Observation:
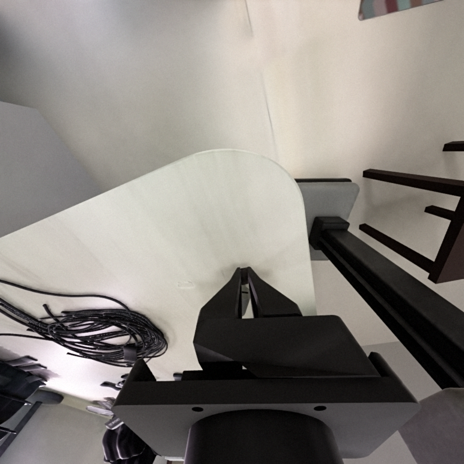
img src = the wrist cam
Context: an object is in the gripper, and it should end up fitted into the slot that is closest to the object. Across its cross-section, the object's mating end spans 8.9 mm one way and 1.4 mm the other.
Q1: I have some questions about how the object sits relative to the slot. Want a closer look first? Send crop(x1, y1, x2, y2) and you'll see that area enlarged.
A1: crop(190, 240, 290, 340)
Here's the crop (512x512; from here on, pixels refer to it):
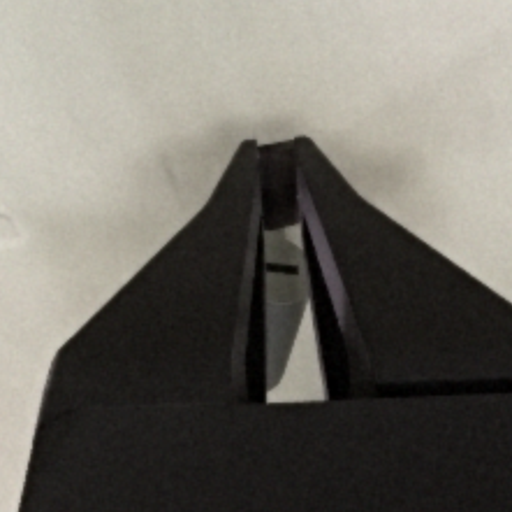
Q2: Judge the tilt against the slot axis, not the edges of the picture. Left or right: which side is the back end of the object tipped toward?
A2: Left
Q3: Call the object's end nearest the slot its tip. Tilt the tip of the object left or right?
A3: Left
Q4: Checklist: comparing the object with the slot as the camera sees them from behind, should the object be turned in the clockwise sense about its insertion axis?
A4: Yes
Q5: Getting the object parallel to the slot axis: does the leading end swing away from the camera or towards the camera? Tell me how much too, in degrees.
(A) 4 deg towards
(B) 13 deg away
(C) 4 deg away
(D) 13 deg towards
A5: C
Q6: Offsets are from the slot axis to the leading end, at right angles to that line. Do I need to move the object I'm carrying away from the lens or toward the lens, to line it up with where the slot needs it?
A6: I need to move it away from the lens.
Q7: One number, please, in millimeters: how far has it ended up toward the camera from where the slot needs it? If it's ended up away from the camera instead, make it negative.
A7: +2.9 mm
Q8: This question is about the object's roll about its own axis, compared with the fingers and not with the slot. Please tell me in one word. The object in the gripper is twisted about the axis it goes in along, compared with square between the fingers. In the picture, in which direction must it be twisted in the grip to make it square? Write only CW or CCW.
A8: CW
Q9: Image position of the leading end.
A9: (281,226)
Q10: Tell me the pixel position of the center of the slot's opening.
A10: (276,268)
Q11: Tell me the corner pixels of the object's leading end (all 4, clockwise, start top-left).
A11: (261,227), (300,220), (302,224), (263,232)
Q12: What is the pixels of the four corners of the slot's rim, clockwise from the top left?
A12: (254,261), (297,266), (298,275), (255,270)
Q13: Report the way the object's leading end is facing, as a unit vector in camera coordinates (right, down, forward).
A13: [0.11, 0.93, 0.35]
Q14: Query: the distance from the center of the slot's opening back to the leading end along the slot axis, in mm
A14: 16.0
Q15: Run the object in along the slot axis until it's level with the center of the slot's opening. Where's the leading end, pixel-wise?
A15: (267,276)
